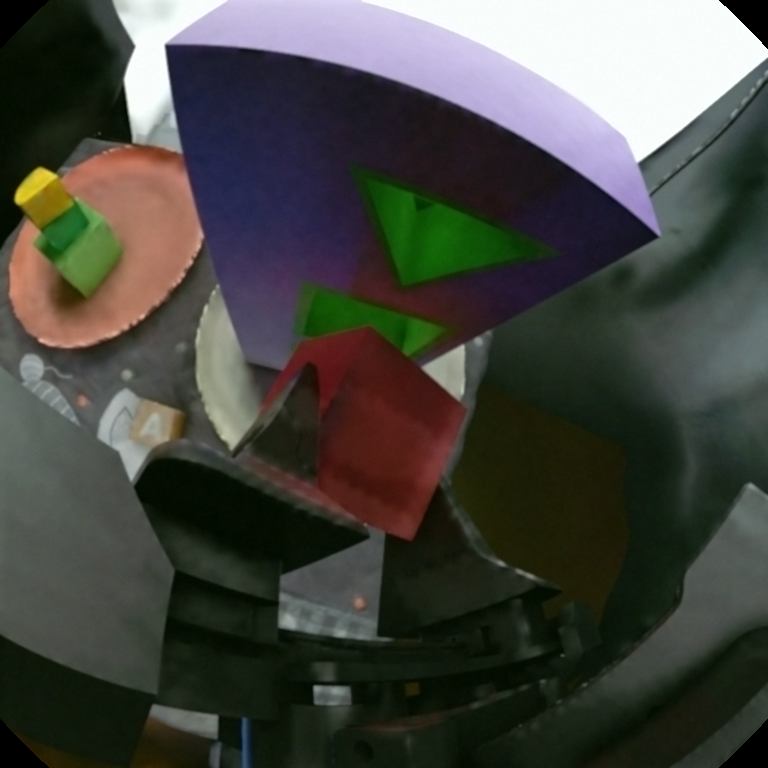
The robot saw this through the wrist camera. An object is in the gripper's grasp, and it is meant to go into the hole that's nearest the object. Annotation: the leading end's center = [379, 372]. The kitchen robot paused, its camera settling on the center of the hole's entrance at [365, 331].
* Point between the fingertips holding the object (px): [355, 410]
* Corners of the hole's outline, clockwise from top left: [314, 290], [447, 329], [400, 360], [302, 335]
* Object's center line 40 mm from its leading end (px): [329, 470]
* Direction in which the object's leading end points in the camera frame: [0.42, -0.85, 0.30]
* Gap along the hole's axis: 19.5 mm
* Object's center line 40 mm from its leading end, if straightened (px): [359, 480]
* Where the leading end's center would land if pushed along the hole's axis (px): [388, 324]
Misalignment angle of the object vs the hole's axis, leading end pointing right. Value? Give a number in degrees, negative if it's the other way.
15
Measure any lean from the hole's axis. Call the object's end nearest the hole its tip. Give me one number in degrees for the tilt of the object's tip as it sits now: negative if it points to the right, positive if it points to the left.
-15°
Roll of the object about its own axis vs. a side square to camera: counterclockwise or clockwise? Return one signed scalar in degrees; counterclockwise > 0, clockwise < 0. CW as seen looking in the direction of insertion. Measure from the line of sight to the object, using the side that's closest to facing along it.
-31
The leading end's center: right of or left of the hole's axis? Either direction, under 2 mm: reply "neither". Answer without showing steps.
Right
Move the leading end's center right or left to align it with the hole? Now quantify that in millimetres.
Left, 8.3 mm
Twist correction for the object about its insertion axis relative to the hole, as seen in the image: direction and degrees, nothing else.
counterclockwise 22°
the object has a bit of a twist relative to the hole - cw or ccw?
cw
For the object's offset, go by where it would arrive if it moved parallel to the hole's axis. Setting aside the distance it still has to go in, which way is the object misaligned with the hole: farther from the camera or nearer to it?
Nearer
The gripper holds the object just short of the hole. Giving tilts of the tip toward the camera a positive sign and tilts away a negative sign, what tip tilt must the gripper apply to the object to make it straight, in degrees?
+4°
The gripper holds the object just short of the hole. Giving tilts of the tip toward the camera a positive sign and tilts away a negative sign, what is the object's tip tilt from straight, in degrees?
-4°
